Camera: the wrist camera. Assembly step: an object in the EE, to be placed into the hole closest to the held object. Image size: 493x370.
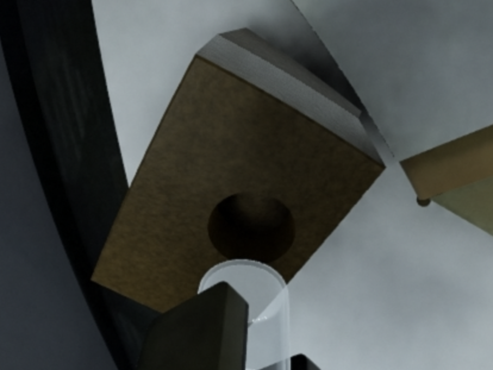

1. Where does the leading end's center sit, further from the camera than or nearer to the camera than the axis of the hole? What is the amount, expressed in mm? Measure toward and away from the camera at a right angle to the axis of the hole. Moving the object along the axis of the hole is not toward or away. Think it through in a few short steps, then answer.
Leading end at [243, 292], hole at [251, 230]
Gap along the axis ≈ 24.2 mm
Pushed straight in, it lands at [249, 236]
Its miss has a component of 6.0 px further from the camera
Scale that way ≈ 2.82 px/mm
Offset = 6.0 / 2.82 = 2.1 mm
So: further, 2.1 mm
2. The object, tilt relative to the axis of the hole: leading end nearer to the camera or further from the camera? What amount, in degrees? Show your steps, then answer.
If it were straight, the object would be seen about 43° from end-on
It's seen about 44° from end-on
Its back end leans 44 - 43 = 1° further from the camera, so its leading end points nearer to the camera
So: nearer, 1°
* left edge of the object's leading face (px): [199, 287]
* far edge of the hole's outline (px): [248, 265]
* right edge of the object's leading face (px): [288, 296]
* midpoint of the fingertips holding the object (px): [237, 346]
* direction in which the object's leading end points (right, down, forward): [0.09, -0.61, 0.78]
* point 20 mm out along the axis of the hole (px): [247, 275]
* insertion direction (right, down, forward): [0.09, -0.60, 0.79]
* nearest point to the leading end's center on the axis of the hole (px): [246, 285]
